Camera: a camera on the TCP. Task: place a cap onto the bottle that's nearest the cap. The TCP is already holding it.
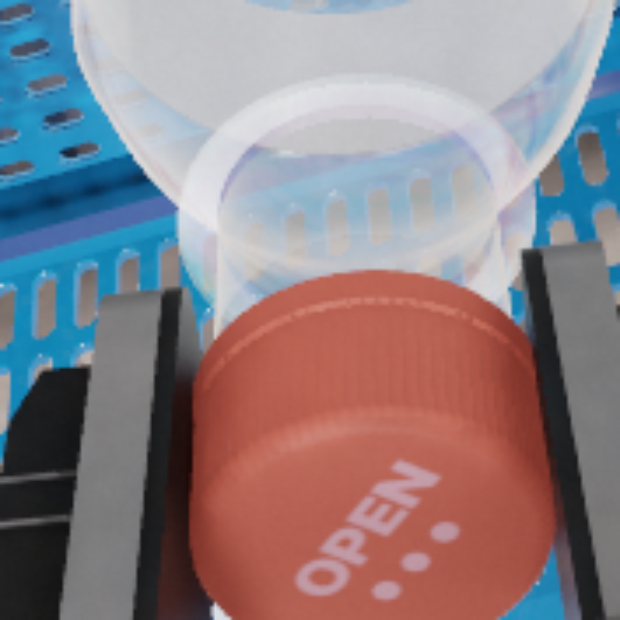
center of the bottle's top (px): [358, 227]
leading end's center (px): [368, 398]
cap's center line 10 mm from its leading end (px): [372, 497]
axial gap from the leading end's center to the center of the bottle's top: 17 mm
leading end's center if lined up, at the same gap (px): [366, 368]
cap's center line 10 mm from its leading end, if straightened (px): [373, 495]
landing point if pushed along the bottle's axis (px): [360, 256]

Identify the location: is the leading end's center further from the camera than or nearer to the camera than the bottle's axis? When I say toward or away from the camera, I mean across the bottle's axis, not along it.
further
